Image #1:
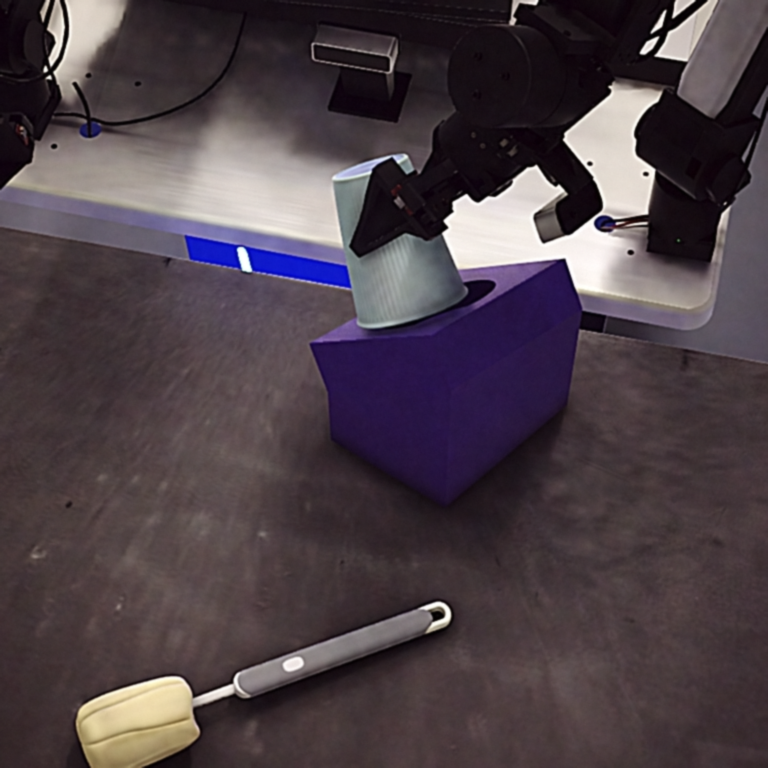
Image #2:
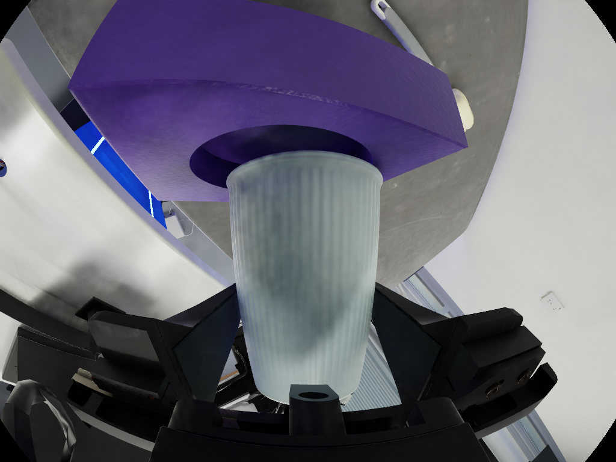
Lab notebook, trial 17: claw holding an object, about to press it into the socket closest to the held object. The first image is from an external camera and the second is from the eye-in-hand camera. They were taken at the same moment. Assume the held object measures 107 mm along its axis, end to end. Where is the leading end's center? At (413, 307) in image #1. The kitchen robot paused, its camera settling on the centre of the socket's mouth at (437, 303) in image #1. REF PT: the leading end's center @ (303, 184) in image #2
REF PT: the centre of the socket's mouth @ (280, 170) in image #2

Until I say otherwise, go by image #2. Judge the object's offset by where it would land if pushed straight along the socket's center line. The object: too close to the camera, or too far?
Too far

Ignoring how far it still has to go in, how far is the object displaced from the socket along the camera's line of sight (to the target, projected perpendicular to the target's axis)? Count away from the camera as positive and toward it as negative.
+12.6 mm

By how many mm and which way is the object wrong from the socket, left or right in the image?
12.0 mm right

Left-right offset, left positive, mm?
-12.0 mm

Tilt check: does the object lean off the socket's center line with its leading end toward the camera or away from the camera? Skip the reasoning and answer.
Away

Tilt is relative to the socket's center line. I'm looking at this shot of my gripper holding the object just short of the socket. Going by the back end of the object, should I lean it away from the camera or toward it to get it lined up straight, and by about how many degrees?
Away from the camera, 3°
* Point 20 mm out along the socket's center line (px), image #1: (427, 277)
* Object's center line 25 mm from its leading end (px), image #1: (403, 275)
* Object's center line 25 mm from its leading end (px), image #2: (304, 230)
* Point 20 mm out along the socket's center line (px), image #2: (280, 210)
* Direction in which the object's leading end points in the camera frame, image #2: [-0.02, -0.99, 0.15]
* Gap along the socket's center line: 3.7 mm
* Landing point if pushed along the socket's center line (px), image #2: (303, 178)
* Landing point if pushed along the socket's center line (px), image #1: (415, 312)
